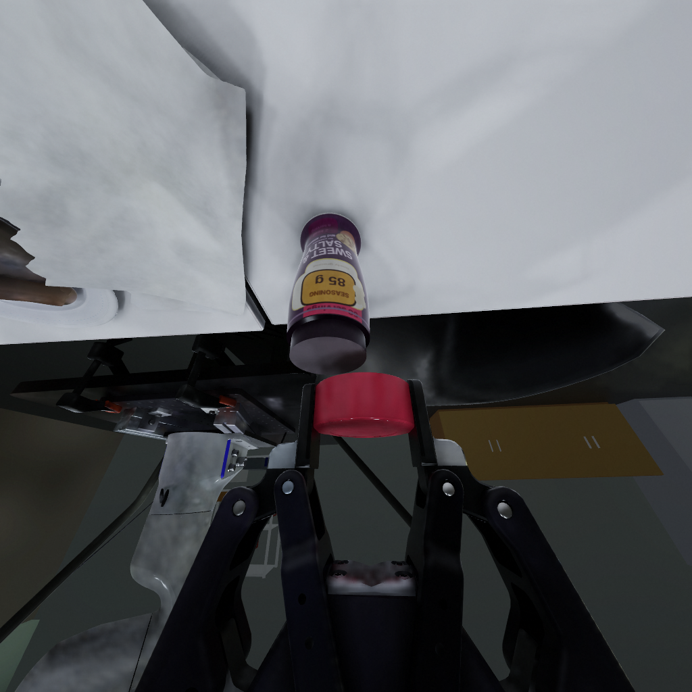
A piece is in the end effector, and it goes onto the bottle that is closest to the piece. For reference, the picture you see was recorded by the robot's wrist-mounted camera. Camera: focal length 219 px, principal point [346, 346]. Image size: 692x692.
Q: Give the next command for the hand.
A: Move the piece 18 mm to the left and 6 mm toward the viewer. Then slide it straight on.
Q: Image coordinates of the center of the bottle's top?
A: [328, 358]
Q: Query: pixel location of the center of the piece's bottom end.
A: [362, 390]
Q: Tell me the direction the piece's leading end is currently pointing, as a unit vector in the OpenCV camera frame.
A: [0.01, -0.86, 0.51]
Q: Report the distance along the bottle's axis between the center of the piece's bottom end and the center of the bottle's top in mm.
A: 17 mm
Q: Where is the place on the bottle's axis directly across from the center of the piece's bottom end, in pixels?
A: [327, 386]
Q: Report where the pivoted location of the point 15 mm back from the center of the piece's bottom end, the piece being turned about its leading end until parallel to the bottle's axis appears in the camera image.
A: [363, 419]
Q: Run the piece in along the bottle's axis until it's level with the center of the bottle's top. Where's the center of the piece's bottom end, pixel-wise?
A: [360, 363]
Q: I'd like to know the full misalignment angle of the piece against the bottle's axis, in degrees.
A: 2.6
